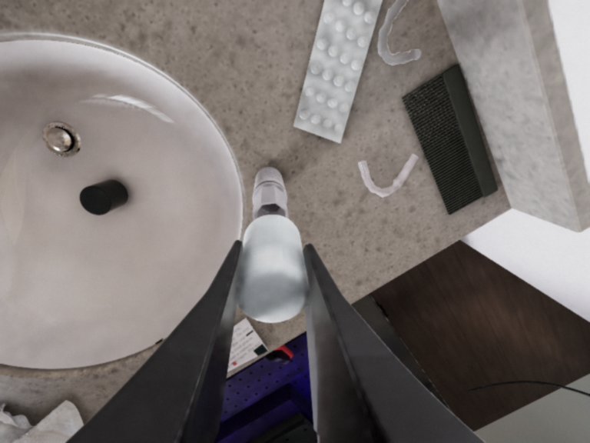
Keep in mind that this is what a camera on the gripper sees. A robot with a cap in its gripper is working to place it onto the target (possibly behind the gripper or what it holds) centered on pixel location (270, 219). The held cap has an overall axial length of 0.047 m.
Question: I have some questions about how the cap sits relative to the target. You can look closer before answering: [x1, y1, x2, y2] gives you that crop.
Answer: [180, 150, 360, 330]
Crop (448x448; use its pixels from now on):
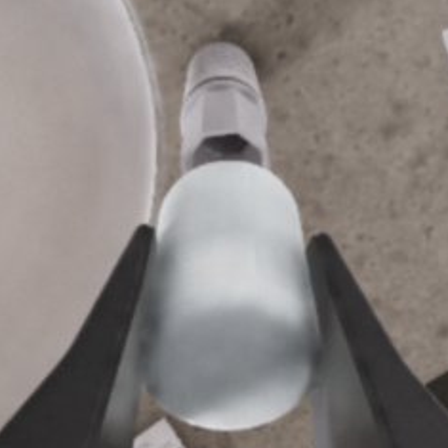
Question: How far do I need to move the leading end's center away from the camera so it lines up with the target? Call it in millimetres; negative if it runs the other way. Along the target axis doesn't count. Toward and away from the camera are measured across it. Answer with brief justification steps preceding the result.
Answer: Leading end at (229, 218), target at (226, 171)
Gap along the axis ≈ 32.2 mm
Pushed straight on, it lands at (226, 168)
Its miss has a component of 3.2 px towards the camera
Scale that way ≈ 3.61 px/mm
Offset = 3.2 / 3.61 = 0.9 mm
So: 0.9
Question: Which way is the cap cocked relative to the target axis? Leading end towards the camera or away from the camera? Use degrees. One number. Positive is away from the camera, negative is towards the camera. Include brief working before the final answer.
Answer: If it were straight, the cap would be seen about 24° from end-on
It's seen about 31° from end-on
Its back end leans 31 - 24 = 7° away from the camera, so its leading end points towards the camera
So: -7
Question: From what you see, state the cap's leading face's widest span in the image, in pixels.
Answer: 135
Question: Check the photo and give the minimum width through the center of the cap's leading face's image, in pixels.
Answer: 116
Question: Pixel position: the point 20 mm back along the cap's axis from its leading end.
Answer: (230, 271)
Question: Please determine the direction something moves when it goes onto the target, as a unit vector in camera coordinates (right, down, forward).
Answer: [-0.10, -0.35, 0.93]
